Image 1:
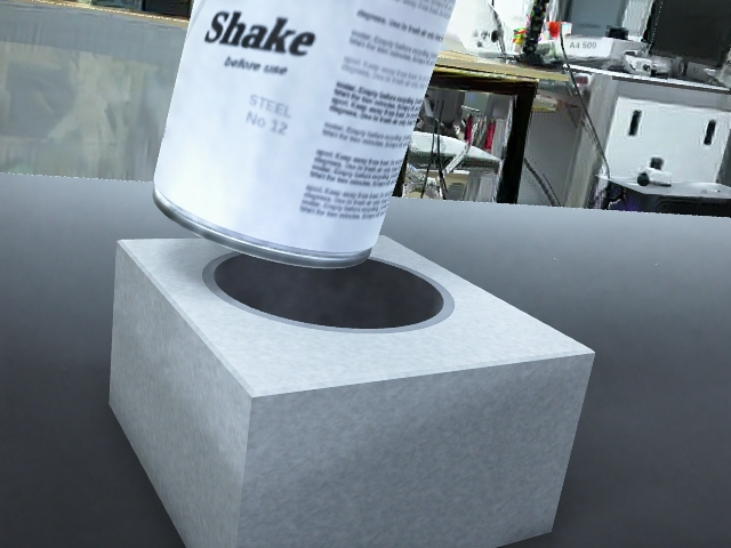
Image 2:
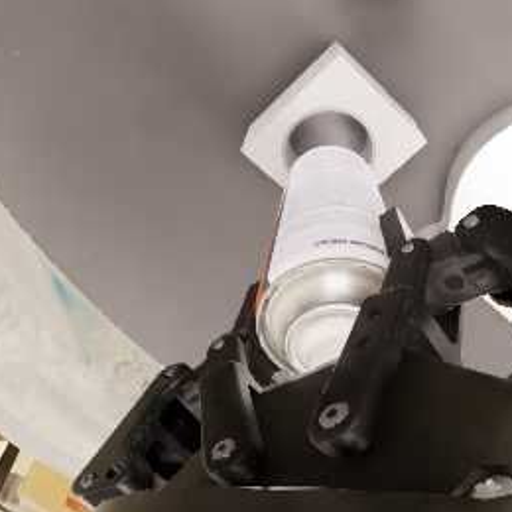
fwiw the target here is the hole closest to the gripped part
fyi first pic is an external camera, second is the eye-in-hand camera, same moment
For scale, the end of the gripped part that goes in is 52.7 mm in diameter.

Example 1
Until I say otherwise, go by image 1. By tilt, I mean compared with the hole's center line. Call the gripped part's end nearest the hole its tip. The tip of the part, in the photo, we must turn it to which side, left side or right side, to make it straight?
right
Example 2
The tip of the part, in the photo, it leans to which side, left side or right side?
left
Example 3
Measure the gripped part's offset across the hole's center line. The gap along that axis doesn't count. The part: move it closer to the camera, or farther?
Closer
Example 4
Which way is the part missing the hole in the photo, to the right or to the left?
It's missing it to the left.
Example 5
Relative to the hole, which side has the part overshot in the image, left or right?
Left
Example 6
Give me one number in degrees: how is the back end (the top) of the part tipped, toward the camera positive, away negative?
+2°
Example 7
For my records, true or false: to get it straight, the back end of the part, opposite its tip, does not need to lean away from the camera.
False
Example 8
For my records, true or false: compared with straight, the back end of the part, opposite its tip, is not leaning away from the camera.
True
